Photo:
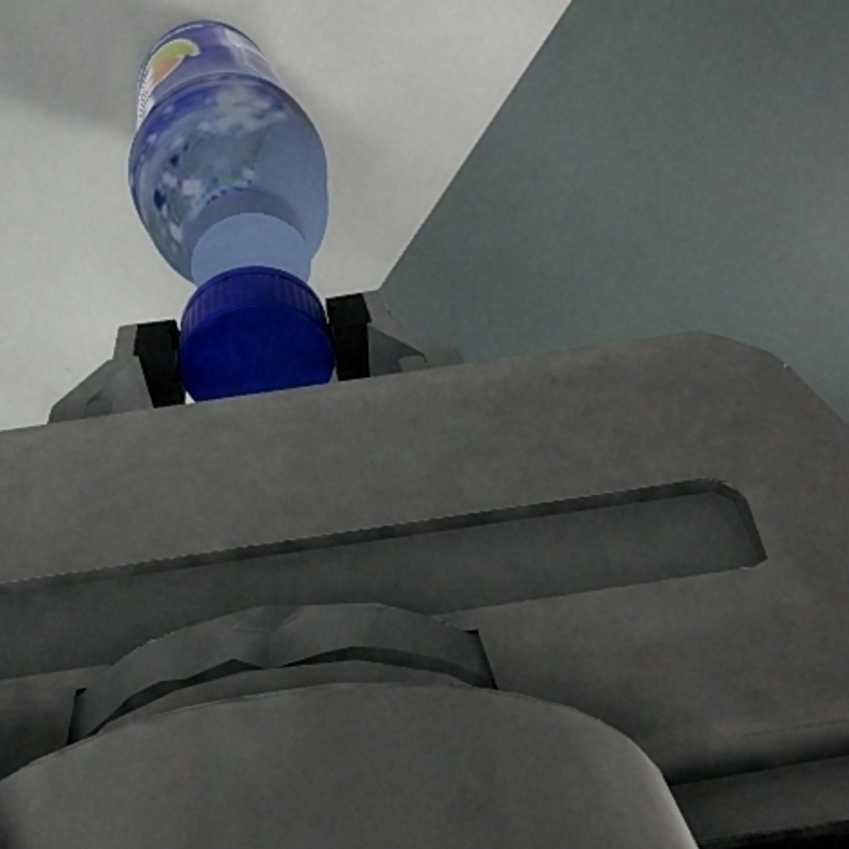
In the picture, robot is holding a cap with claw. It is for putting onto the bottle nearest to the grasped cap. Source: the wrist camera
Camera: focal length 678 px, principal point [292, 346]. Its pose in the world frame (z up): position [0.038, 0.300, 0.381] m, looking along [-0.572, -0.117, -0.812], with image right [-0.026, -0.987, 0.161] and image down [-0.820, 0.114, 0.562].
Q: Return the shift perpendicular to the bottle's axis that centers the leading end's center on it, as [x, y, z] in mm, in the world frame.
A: [10.1, -2.0, 0.0]
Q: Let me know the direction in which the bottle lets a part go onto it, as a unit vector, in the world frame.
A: [0.00, 0.00, -1.00]
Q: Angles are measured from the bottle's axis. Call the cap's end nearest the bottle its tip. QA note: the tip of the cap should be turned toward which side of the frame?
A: Left
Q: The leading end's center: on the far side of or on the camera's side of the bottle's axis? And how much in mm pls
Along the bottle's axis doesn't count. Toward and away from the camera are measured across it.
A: Far side, 9.8 mm
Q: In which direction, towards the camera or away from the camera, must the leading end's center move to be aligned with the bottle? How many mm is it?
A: Towards, 9.8 mm
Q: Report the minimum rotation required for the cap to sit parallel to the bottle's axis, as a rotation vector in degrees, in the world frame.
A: [3, 0, 0]
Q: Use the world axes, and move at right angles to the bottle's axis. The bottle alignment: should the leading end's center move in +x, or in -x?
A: +x
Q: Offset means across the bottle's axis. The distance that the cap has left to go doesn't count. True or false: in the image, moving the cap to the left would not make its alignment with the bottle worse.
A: False
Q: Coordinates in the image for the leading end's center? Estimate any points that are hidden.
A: [254, 330]
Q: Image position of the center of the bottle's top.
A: [252, 267]
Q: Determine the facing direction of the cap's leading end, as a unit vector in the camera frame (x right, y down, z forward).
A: [-0.11, -0.57, 0.81]
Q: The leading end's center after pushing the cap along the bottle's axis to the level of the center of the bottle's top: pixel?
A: [247, 298]
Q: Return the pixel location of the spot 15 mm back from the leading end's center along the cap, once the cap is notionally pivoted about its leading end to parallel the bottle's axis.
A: [261, 361]
